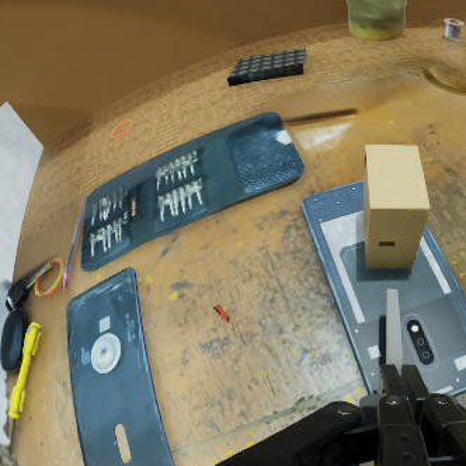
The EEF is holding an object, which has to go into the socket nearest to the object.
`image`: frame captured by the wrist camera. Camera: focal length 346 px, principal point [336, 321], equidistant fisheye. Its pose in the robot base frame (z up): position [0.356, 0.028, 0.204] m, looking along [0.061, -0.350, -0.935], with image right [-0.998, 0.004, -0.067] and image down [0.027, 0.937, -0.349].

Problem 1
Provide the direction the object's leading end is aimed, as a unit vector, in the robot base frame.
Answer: [-0.02, -1.00, 0.04]
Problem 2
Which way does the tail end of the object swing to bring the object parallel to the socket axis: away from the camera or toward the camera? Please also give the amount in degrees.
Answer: Toward, 2°
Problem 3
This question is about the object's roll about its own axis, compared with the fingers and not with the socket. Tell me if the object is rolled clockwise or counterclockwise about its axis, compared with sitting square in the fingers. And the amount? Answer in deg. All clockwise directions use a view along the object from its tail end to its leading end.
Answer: Hard to tell from this view: somewhere between 18° clockwise and 29° counterclockwise. I'd look again from closer, or from another side.
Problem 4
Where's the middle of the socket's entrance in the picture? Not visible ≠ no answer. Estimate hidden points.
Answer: [387, 244]
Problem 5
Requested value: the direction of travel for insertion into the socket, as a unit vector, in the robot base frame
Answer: [0.00, -1.00, 0.00]
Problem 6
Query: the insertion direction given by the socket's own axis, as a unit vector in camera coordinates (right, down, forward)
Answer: [0.00, -0.94, 0.35]
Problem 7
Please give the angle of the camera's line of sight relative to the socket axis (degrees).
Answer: 57°
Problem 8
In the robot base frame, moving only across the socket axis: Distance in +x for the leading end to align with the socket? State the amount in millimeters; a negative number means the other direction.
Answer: 0.9
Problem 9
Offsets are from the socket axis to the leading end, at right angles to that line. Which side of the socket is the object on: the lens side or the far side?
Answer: the far side
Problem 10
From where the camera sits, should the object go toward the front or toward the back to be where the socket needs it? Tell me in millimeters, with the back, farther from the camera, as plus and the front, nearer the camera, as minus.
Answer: -2.3 mm
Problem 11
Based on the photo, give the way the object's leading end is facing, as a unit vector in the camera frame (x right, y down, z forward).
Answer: [0.02, -0.95, 0.31]
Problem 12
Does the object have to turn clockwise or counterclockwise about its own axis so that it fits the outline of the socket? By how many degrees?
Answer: Can't tell exactly from this view: somewhere between 22° clockwise and 25° counterclockwise. A closer look or another angle would help.
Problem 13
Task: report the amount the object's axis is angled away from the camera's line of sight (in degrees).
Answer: 67°
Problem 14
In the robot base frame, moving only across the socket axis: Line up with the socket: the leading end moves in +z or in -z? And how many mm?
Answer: +z, 2.2 mm
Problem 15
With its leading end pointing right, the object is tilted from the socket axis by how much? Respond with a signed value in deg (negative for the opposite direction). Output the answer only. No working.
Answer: 1
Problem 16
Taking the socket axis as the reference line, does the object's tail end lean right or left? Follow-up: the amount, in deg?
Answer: Left, 1°
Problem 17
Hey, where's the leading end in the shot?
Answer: [392, 289]
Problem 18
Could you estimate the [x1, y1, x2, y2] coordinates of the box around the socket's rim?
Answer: [378, 241, 395, 246]
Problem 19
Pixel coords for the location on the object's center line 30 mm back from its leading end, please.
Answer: [394, 343]
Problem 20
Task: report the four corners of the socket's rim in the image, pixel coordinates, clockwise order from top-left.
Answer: [379, 241], [395, 241], [394, 246], [378, 246]
